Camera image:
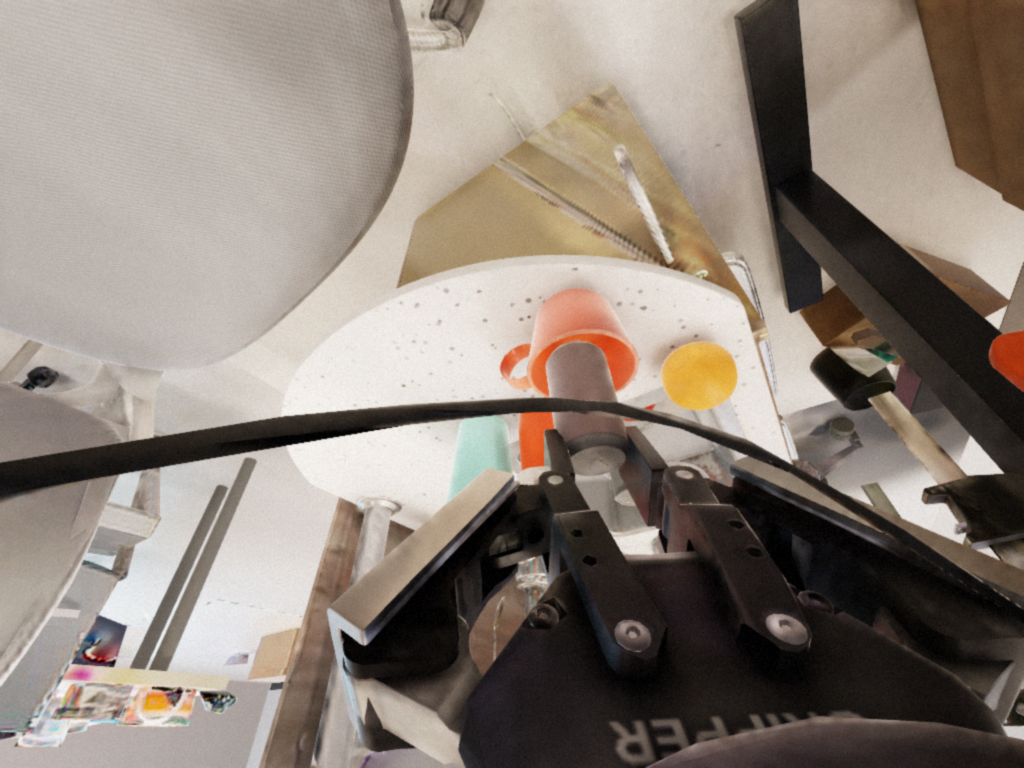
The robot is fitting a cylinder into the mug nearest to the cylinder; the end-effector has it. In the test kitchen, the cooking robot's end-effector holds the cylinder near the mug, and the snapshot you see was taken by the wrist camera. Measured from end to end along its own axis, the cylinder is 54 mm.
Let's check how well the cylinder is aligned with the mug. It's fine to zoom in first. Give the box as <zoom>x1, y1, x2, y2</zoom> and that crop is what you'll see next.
<zoom>350, 120, 730, 500</zoom>
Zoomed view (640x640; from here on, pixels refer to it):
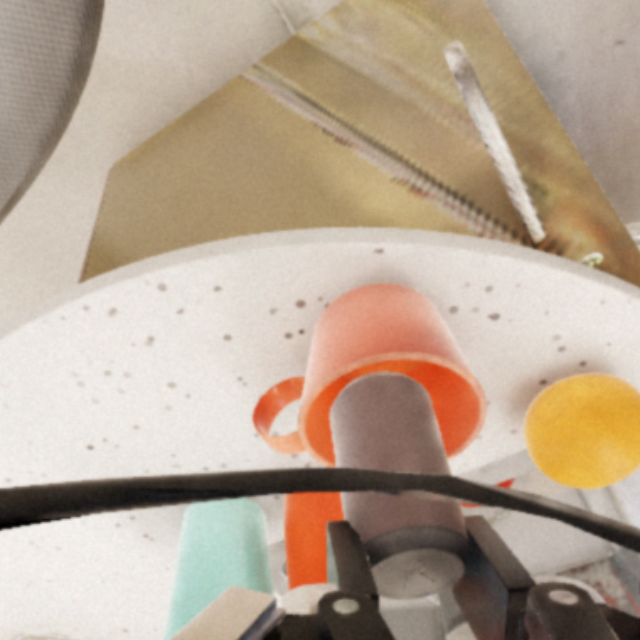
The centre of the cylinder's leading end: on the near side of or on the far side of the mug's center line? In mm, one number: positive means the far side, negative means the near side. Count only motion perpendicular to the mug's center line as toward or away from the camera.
-24
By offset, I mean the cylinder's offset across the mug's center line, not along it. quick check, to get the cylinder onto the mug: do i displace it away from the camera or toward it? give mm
away from the camera, 24 mm
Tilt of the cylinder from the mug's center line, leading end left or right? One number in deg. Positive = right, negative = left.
-2
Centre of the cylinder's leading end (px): (378, 401)
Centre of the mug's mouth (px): (391, 422)
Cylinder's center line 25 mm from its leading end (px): (393, 473)
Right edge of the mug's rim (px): (480, 408)
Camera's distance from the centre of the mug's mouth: 22.2 cm
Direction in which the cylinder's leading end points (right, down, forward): [-0.05, -0.76, 0.65]
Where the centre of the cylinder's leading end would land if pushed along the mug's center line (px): (373, 369)
